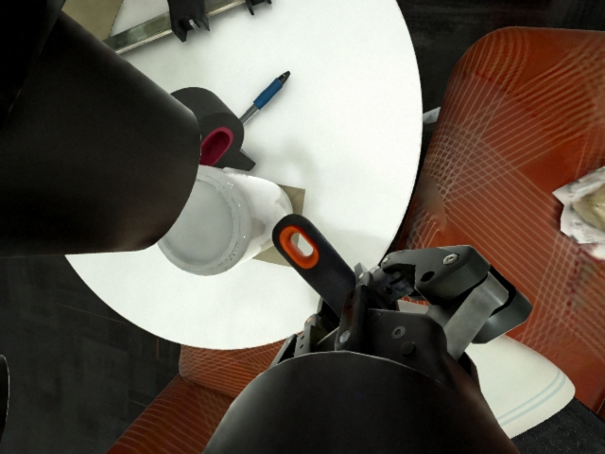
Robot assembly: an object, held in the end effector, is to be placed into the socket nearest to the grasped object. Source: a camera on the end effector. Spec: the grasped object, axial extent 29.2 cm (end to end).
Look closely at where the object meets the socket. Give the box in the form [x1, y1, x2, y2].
[180, 100, 420, 340]
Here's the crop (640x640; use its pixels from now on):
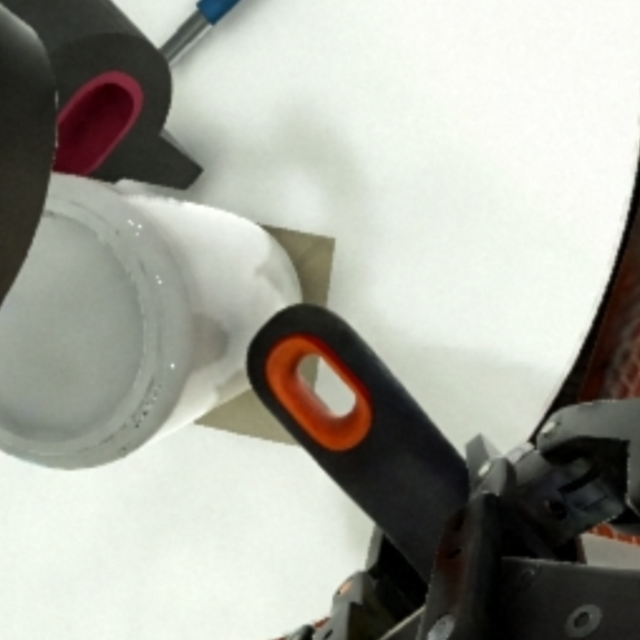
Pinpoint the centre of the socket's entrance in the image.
[87, 134]
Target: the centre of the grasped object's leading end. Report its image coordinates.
[266, 322]
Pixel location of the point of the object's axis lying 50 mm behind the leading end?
[375, 433]
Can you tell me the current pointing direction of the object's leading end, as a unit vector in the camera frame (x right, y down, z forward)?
[-0.70, -0.71, 0.04]
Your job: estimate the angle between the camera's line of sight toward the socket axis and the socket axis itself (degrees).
56.8 degrees
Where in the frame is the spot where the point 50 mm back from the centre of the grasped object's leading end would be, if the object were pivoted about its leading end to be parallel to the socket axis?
[372, 436]
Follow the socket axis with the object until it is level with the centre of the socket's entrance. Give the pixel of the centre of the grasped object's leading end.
[86, 130]
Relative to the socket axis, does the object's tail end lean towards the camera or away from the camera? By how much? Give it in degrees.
Towards, 0.4 degrees
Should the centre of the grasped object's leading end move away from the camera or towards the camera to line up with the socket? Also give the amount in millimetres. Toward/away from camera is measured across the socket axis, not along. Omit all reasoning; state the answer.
Away, 2 mm
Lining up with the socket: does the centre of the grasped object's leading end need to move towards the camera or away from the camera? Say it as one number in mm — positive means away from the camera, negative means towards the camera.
2
